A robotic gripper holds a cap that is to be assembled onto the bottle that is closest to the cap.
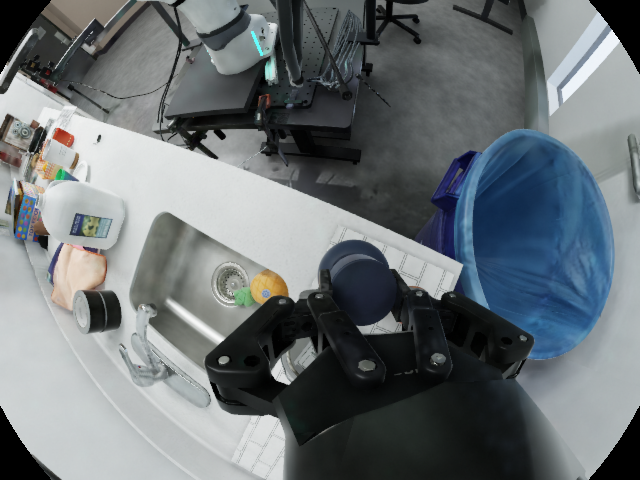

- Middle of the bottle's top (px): [352, 276]
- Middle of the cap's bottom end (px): [357, 283]
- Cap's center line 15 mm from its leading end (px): [360, 288]
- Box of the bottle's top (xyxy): [329, 253, 375, 299]
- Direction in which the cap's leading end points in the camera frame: [-0.01, -0.05, 1.00]
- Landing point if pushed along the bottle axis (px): [357, 282]
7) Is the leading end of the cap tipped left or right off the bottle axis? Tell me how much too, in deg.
9° left
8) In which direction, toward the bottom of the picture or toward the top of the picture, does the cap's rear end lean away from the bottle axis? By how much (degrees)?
11° down
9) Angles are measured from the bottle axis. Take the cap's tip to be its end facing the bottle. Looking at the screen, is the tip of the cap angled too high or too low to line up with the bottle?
Too high
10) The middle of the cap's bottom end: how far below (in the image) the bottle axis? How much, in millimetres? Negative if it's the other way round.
5.1
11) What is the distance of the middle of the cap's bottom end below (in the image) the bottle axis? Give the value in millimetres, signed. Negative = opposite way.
5.1
